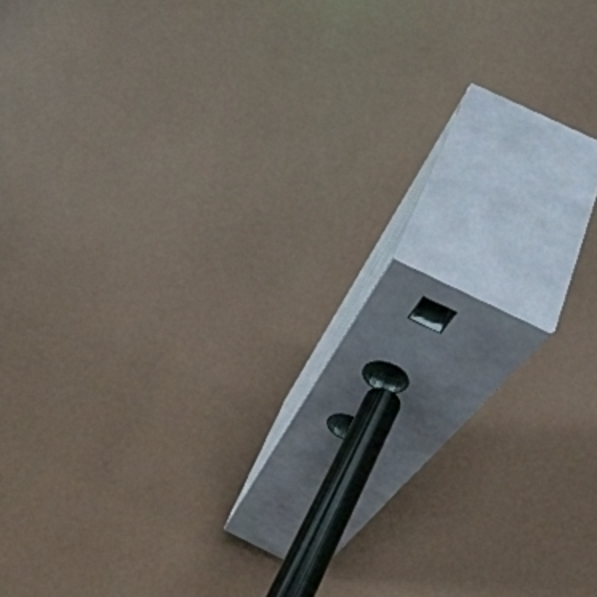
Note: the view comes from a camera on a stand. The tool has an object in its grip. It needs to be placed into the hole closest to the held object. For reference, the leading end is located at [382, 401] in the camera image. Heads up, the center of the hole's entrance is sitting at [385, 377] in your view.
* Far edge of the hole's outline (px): [380, 390]
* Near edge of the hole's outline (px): [390, 364]
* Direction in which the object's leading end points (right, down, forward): [0.46, -0.68, 0.57]
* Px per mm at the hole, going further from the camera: 4.1
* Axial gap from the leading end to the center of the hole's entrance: 2.0 mm
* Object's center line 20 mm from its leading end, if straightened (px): [341, 501]
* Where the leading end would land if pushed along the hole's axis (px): [386, 392]

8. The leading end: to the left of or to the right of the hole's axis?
Right

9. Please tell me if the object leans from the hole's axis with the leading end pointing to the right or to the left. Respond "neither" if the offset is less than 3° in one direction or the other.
neither

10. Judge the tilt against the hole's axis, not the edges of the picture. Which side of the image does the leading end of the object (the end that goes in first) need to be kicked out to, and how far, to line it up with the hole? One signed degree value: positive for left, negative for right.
2°

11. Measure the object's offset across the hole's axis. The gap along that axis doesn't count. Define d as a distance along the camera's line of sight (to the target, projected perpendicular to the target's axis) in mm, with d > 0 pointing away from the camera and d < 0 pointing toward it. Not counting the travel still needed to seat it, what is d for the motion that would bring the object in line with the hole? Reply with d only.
-3.4

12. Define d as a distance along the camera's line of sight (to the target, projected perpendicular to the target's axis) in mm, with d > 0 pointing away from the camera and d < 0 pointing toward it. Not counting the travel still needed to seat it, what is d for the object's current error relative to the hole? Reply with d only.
3.4

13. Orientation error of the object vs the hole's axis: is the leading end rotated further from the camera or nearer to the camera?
Further
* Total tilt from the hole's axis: 8°
